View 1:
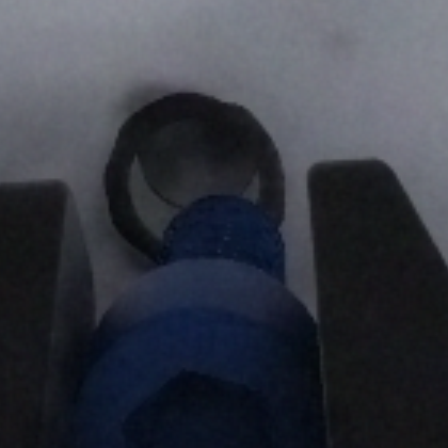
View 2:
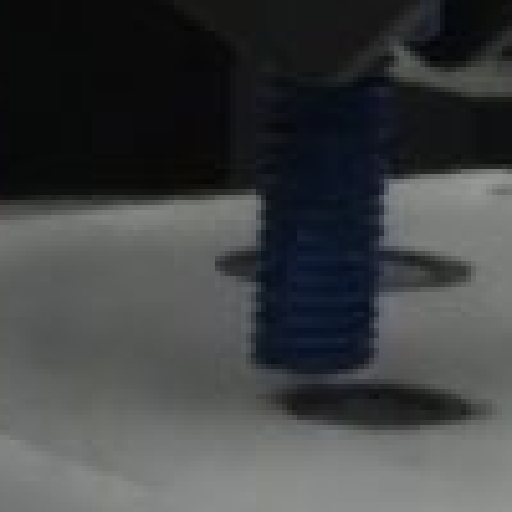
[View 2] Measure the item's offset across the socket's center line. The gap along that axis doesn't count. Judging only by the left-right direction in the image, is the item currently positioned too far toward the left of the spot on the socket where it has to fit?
Yes

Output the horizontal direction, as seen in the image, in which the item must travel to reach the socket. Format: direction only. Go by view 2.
right

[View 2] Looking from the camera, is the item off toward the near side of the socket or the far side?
Far side
